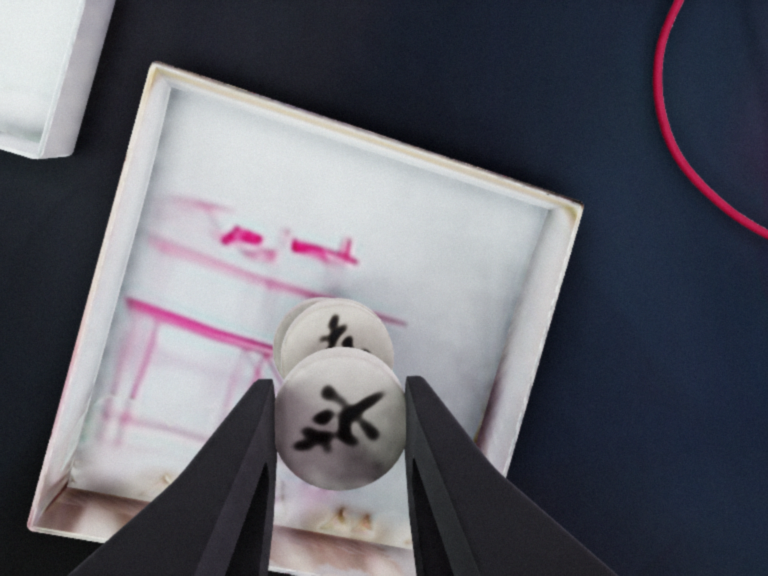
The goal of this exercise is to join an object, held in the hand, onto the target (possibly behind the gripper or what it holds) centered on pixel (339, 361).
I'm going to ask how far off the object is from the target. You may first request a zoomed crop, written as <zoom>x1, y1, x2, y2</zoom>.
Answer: <zoom>170, 230, 490, 550</zoom>
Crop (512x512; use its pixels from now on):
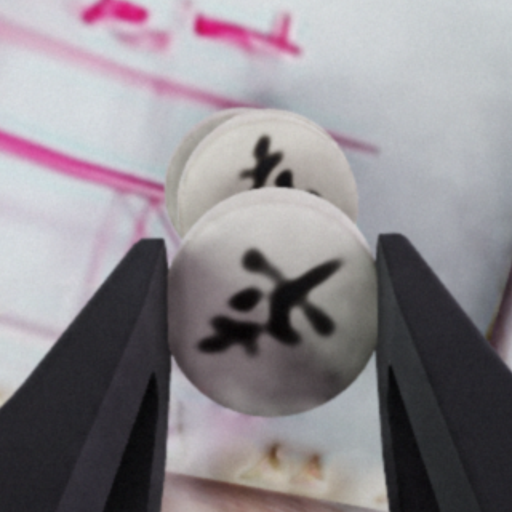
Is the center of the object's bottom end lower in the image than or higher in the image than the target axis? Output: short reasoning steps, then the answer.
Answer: Leading end at (274, 286), target at (270, 209)
Gap along the axis ≈ 15.2 mm
Pushed straight on, it lands at (263, 257)
Its miss has a component of 47.2 px down in the image
Scale that way ≈ 6.78 px/mm
Offset = 47.2 / 6.78 = 7.0 mm
So: lower
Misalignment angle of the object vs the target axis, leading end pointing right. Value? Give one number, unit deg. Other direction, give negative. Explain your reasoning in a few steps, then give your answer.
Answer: Leading end at (274, 286)
10 mm back along its center line: (273, 310)
If it were straight, that would be at (283, 310)
The difference has a component of 9.8 px left
At about 8.43 px/mm, that's 9.8 / 8.43 = 1.2 mm
Its tail end leans asin(1.2 / 10) = 7° that way, so its leading end points right
So: 7
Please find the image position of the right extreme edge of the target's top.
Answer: (360, 206)
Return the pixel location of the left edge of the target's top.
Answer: (178, 213)
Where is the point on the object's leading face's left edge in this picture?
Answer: (171, 288)
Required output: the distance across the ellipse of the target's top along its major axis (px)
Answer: 183 px
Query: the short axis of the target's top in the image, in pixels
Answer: 174 px
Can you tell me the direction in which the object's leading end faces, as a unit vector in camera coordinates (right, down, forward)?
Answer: [-0.07, -0.07, 1.00]
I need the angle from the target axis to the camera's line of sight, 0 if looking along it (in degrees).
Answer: 13 degrees
